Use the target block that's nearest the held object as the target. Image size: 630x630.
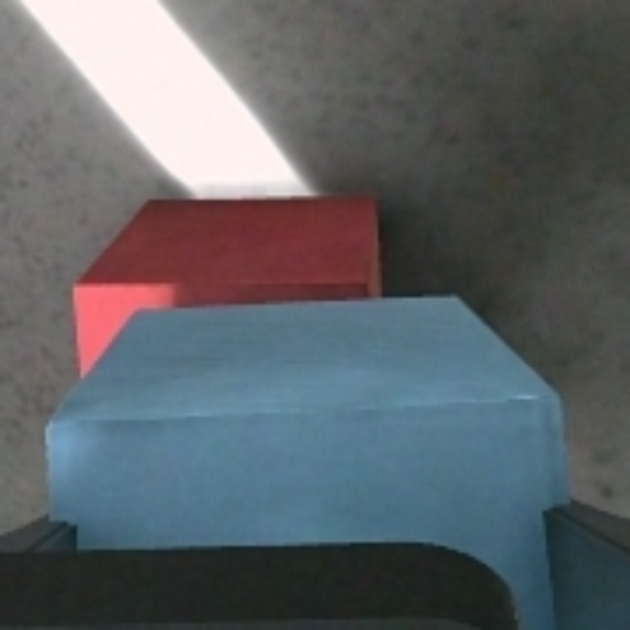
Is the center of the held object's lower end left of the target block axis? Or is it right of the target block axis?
right

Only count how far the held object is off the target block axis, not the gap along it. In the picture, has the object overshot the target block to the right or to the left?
It has overshot to the right.

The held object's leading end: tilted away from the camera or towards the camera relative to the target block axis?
away

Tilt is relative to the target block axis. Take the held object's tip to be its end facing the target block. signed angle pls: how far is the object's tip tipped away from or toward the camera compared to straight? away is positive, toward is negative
+12°

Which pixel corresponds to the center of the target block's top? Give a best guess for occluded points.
(227, 432)

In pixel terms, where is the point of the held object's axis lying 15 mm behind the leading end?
(305, 509)

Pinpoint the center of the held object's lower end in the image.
(301, 473)

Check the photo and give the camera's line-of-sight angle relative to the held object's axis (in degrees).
20

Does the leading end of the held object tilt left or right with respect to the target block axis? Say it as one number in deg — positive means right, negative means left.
-4

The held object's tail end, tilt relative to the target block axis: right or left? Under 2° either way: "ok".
right

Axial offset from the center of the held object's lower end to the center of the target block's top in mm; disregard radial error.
13 mm

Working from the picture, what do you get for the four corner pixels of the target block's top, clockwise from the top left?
(72, 283), (370, 281), (388, 587), (92, 575)

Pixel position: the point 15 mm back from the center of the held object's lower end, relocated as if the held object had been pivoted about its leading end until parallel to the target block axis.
(294, 526)

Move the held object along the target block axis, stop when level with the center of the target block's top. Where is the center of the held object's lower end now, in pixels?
(306, 434)

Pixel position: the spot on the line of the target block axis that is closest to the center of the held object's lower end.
(215, 472)

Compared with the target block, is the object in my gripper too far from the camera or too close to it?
It's too close to the camera.

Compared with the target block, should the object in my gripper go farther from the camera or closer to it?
It should go farther from the camera.

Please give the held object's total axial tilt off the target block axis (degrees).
13
